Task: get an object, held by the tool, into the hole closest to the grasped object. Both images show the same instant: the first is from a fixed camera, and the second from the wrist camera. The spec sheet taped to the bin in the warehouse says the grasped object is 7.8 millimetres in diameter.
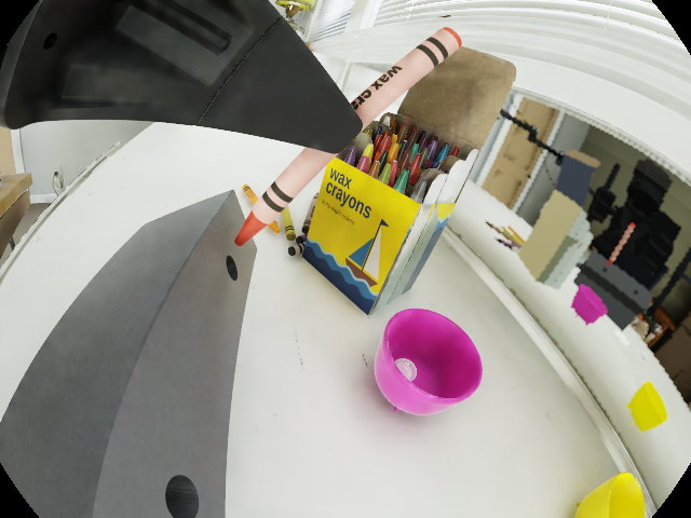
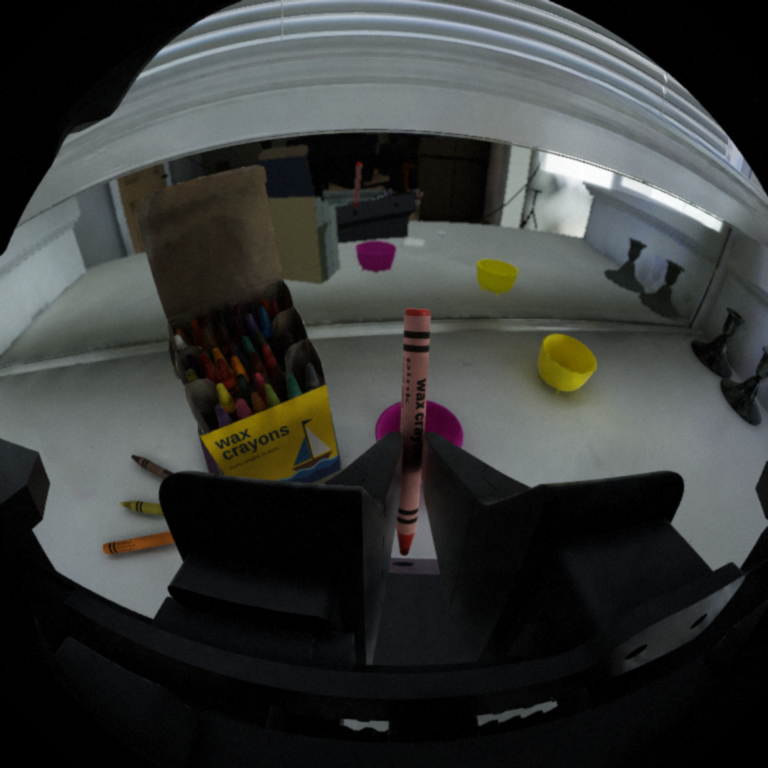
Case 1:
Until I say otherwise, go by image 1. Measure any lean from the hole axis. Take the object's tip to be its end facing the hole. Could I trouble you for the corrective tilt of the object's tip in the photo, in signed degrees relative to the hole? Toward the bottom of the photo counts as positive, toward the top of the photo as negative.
-27.4°
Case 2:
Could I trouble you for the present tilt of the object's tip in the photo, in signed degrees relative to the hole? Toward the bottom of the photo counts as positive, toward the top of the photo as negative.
+27.4°
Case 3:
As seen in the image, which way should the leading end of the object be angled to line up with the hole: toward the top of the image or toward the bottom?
top
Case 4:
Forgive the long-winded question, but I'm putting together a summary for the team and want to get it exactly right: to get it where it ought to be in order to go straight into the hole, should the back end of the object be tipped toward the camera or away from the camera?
Away
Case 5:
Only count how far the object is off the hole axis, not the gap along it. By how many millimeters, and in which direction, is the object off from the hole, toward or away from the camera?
4.4 mm toward the camera
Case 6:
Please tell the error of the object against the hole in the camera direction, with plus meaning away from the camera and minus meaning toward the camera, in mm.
-4.4 mm
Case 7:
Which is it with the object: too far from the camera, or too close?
Too close to the camera, 4.4 mm.
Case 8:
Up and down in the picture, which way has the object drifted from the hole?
Up
